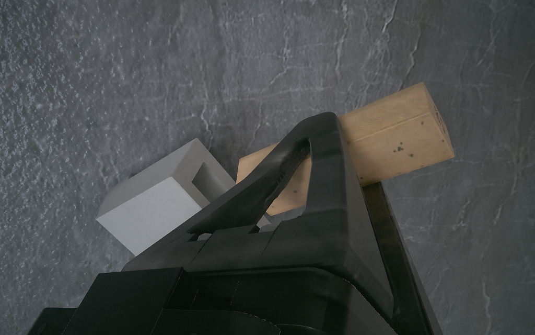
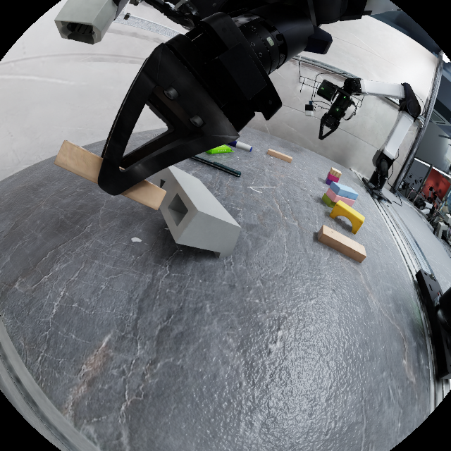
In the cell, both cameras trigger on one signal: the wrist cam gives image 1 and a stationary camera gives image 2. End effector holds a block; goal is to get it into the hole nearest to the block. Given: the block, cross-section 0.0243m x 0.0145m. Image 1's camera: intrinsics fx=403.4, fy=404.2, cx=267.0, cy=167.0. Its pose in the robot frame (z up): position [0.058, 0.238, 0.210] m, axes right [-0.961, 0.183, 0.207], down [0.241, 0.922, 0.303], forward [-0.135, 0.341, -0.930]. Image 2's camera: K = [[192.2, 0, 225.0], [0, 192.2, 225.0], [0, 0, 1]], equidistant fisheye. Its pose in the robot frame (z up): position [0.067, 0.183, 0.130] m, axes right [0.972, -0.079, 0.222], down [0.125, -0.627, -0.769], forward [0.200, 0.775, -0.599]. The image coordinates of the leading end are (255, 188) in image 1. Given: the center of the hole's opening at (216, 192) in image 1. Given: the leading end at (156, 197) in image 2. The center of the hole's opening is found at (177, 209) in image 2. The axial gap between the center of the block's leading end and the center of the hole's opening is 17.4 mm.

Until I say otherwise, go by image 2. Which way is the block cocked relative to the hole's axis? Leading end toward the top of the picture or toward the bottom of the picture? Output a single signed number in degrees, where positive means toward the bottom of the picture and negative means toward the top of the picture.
4
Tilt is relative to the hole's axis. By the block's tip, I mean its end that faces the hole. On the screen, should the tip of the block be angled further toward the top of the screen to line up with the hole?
Yes
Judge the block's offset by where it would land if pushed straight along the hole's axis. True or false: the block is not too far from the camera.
False
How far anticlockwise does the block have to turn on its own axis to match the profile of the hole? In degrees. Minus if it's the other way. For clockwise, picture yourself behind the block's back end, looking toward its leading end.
-17
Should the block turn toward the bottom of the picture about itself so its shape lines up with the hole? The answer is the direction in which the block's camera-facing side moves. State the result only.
Yes
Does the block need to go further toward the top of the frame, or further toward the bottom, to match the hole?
Further toward the bottom
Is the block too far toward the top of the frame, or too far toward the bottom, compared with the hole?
Too far toward the top
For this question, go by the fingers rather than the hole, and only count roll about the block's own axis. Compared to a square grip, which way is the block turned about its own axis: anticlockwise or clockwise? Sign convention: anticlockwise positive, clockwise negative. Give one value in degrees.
8
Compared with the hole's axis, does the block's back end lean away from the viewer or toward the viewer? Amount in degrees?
Away, 2°
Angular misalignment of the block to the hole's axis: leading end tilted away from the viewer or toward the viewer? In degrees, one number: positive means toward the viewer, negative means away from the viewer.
2
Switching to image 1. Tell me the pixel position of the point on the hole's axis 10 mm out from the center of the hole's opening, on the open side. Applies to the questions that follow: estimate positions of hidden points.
(233, 183)
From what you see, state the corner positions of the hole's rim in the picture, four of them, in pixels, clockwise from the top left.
(203, 161), (238, 201), (229, 223), (191, 182)
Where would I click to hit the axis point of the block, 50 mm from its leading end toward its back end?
(367, 146)
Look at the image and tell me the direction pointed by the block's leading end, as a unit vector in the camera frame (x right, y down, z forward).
[-0.81, 0.32, 0.49]
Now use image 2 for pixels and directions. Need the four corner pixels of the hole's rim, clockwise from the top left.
(177, 192), (188, 210), (177, 226), (167, 207)
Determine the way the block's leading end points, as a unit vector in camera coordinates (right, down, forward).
[0.62, 0.31, 0.72]
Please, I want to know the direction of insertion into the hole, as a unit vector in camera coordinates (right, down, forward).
[0.62, 0.23, 0.74]
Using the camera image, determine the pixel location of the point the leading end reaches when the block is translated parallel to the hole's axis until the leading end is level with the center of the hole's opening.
(175, 204)
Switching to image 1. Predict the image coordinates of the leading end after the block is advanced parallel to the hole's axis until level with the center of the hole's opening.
(224, 202)
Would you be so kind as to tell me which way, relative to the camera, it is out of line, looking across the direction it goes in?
Away from the camera
